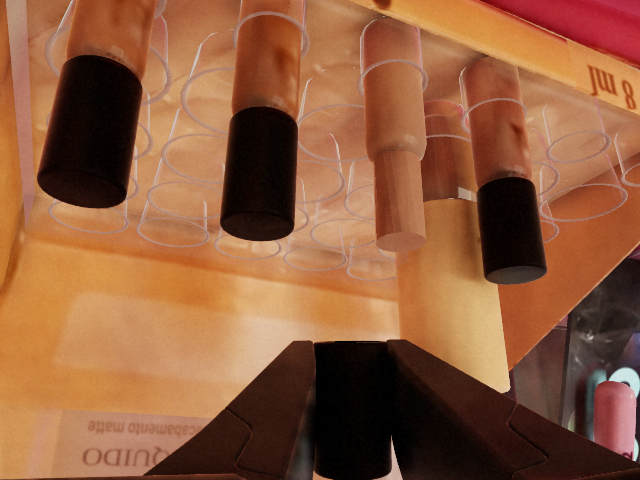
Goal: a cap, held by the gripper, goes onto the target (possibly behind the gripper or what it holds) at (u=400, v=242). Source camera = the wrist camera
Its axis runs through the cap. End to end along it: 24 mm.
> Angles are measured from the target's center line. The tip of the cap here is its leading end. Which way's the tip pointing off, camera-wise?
Toward the camera.
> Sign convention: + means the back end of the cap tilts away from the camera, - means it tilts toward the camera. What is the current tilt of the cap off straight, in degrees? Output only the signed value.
+15
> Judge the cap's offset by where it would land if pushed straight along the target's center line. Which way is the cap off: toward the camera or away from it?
Toward the camera, 6.4 mm.
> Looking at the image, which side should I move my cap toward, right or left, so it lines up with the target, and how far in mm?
Right, 10.9 mm
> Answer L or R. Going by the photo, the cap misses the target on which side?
L
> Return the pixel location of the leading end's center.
x=350, y=341
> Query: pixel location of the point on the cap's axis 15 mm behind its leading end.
x=352, y=422
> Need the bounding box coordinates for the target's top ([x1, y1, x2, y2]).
[375, 232, 425, 252]
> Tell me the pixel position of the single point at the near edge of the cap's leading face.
x=348, y=342
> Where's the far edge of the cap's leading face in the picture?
x=352, y=340
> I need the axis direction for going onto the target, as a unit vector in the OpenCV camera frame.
[0.01, -0.92, 0.40]
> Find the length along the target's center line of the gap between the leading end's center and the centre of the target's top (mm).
23.3
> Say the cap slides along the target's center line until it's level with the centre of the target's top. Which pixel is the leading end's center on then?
x=349, y=232
